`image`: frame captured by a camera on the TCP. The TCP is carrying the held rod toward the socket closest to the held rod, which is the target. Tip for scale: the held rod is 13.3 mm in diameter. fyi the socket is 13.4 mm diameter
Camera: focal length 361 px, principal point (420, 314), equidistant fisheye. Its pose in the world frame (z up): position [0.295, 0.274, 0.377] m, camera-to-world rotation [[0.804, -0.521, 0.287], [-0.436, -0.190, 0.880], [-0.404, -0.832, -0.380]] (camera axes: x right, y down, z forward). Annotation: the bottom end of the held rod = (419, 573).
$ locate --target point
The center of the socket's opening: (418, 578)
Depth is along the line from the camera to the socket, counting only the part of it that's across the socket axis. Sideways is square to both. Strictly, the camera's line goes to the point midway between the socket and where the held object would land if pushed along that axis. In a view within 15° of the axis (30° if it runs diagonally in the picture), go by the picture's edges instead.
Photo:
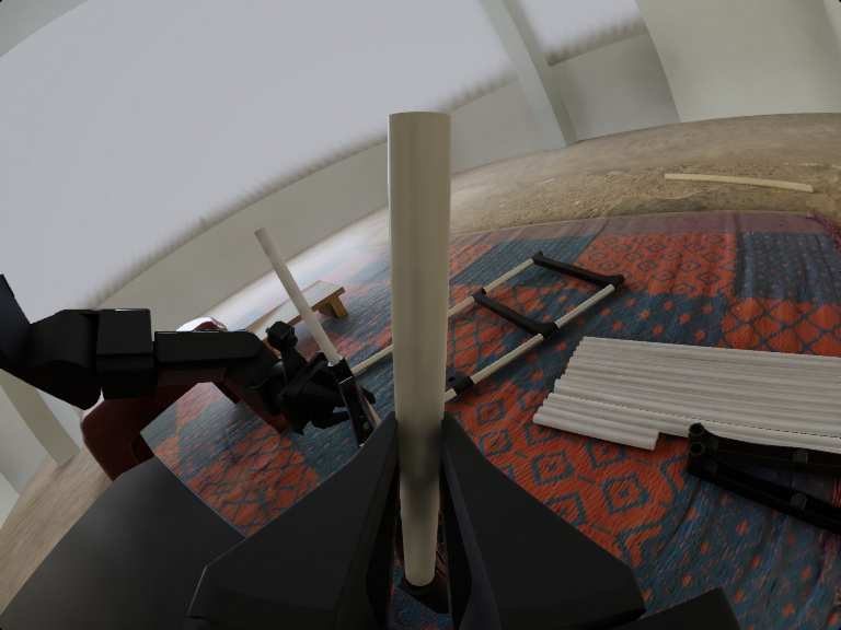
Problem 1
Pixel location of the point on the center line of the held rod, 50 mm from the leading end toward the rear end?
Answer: (419, 518)
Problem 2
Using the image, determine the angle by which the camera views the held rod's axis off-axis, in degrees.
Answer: 25°
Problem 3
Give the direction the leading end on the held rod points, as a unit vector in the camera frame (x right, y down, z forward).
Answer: [0.00, 0.92, 0.40]
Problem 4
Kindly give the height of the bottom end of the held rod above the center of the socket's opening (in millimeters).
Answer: 6 mm
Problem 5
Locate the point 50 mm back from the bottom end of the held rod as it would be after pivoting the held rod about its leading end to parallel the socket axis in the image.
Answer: (366, 524)
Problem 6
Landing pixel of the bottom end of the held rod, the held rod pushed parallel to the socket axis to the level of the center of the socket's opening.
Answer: (425, 578)
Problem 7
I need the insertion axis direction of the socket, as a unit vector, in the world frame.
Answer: [0.00, 0.00, -1.00]
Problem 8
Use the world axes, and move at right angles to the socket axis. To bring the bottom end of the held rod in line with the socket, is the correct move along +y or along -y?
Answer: +y
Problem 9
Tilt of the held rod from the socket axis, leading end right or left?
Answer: left
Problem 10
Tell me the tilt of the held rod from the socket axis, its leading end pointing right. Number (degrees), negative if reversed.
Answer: -18
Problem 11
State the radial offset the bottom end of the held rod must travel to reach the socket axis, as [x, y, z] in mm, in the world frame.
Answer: [-2.6, 2.2, 0.0]
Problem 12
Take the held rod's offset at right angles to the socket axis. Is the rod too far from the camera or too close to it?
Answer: Too close to the camera, by 3 mm.
